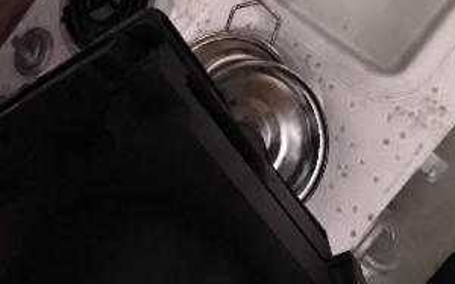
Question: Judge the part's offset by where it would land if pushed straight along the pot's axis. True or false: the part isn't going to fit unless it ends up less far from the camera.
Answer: False
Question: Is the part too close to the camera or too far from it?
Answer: Too close
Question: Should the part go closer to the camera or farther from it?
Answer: Farther
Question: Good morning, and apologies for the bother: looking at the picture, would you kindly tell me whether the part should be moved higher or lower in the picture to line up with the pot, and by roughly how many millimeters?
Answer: Higher, by 15 mm
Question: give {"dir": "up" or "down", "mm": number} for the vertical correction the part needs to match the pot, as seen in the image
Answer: {"dir": "up", "mm": 15}
